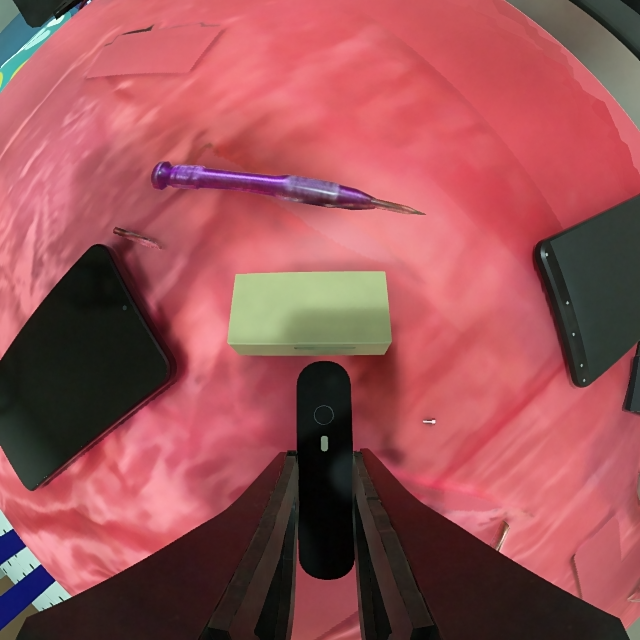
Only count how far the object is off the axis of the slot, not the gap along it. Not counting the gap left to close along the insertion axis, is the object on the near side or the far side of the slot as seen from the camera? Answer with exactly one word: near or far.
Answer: far
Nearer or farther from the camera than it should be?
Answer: farther
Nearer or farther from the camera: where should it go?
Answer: nearer
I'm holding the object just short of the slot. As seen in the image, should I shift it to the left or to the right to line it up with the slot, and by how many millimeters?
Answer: To the right, 1 mm
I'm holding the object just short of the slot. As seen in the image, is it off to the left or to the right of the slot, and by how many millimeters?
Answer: To the left, 1 mm
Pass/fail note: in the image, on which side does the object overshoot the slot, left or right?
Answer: Left
